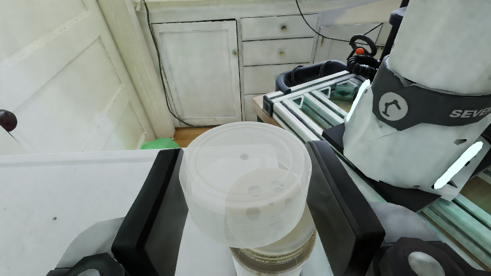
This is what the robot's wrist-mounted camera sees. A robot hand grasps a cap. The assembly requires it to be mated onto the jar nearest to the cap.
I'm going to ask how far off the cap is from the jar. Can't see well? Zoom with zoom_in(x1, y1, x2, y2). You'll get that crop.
zoom_in(130, 6, 400, 276)
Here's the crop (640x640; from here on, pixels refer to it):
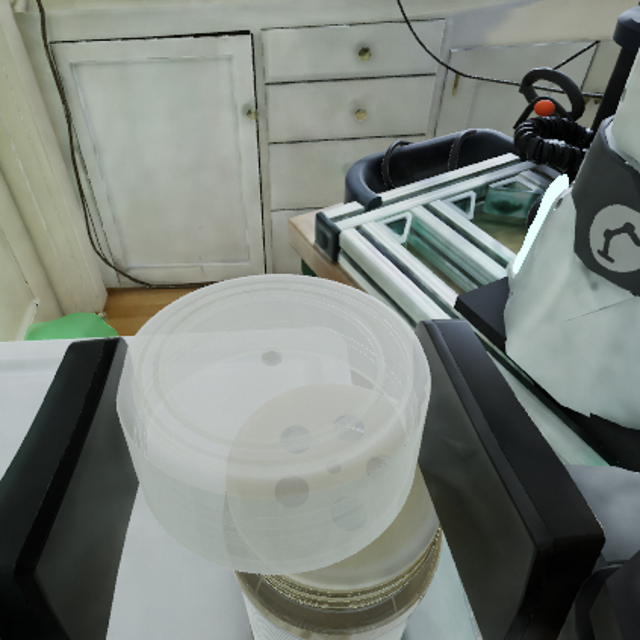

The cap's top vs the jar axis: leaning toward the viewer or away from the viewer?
Away

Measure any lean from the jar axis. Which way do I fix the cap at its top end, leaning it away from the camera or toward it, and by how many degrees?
Toward the camera, 6°

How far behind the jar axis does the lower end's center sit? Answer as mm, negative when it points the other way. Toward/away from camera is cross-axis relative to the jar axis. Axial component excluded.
-3

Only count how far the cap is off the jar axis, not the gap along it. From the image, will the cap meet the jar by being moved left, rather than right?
No

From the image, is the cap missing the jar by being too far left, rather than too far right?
Yes
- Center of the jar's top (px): (333, 465)
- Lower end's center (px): (275, 438)
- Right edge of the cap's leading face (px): (413, 440)
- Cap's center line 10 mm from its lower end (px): (273, 395)
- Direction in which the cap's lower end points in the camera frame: [0.03, 0.80, 0.60]
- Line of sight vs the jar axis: 30 deg
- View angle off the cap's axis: 39 deg
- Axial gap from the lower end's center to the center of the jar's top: 13 mm
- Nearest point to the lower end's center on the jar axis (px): (335, 425)
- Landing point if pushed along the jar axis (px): (279, 478)
